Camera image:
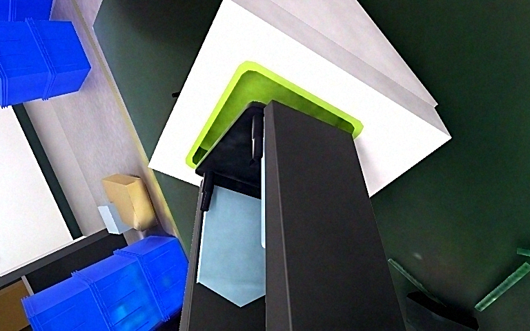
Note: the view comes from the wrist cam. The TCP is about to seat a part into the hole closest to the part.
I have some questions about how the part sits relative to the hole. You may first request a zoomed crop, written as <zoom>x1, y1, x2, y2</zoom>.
<zoom>140, 0, 420, 280</zoom>
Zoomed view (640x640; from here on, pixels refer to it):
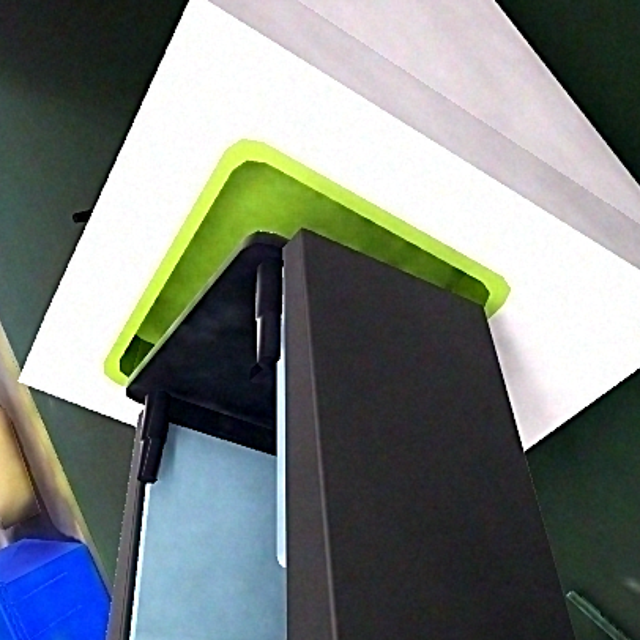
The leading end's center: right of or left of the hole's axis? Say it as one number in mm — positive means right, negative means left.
0.1
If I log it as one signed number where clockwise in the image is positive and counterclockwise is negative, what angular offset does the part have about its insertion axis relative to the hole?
2°
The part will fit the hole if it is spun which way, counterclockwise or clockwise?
counterclockwise
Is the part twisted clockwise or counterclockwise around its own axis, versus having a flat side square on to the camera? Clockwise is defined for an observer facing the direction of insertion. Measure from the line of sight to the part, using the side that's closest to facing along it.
Clockwise
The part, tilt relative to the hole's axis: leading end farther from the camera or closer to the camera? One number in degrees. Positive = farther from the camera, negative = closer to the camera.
-10
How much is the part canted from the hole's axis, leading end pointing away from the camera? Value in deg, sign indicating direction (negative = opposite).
-10
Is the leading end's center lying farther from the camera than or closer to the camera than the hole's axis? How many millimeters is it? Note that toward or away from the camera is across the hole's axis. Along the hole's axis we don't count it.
Closer, 0.1 mm
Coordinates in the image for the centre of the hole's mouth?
(292,335)
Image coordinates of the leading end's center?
(292,358)
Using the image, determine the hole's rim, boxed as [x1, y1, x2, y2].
[112, 150, 500, 458]
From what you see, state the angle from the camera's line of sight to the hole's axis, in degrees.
42°
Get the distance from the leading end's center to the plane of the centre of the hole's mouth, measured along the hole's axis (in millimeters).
5.7 mm
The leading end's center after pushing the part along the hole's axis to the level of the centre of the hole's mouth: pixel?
(293,334)
